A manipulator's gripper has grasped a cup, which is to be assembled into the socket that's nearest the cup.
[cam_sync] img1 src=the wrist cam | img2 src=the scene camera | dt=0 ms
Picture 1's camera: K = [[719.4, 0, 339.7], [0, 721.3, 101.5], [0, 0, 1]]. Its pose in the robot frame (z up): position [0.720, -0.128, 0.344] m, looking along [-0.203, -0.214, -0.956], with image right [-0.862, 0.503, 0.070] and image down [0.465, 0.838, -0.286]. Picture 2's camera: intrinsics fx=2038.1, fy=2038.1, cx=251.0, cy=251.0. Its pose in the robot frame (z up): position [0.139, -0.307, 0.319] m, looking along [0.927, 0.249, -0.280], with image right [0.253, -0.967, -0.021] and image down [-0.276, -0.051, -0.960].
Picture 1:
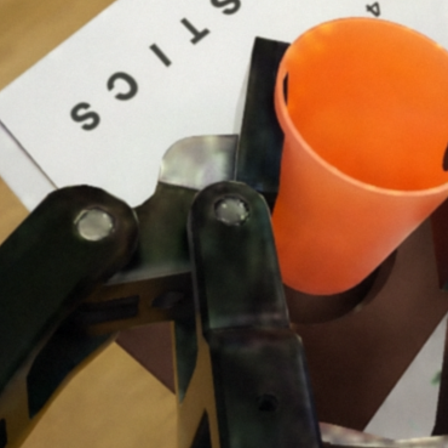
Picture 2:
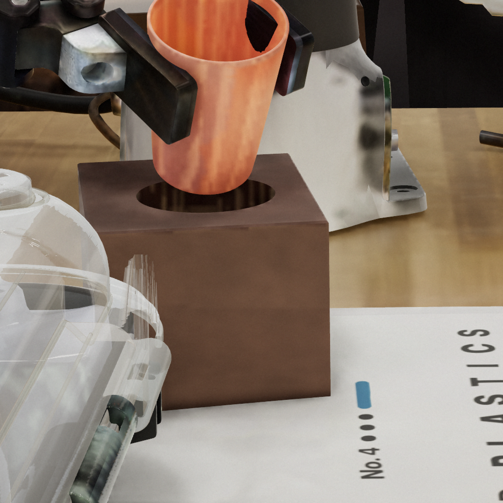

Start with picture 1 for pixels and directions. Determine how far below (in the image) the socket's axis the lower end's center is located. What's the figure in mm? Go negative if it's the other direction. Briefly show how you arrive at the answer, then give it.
Lower end at (316,236), socket at (313,236)
Gap along the axis ≈ 8.9 mm
Pushed straight in, it lands at (315,240)
Its miss has a component of 3.8 px down in the image
Scale that way ≈ 4.12 px/mm
Offset = 3.8 / 4.12 = 0.9 mm
Answer: +0.9
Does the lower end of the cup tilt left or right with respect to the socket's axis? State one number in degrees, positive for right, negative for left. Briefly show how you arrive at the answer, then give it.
Lower end at (316,236)
50 mm back along its center line: (383,105)
If it were straight, that would be at (327,203)
The difference has a component of 58.8 px right
At about 5.68 px/mm, that's 58.8 / 5.68 = 10.4 mm
Its rear end leans asin(10.4 / 50) = 12° that way, so its lower end points left
Answer: -12
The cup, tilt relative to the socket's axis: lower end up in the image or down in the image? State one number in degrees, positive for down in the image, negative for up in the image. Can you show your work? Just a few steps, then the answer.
Lower end at (316,236)
50 mm back along its center line: (383,105)
If it were straight, that would be at (327,203)
The difference has a component of 105.1 px up in the image
At about 5.6 px/mm, that's 105.1 / 5.6 = 18.8 mm
Its rear end leans asin(18.8 / 50) = 22° that way, so its lower end points down in the image
Answer: +22
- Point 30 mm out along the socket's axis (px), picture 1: (319,220)
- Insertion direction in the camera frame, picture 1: [-0.07, 0.29, 0.96]
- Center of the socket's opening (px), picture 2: (205,194)
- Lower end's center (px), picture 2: (202,165)
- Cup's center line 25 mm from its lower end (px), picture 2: (209,97)
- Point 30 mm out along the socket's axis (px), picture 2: (203,95)
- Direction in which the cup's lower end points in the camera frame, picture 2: [-0.10, 0.75, 0.65]
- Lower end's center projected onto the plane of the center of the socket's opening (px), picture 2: (203,193)
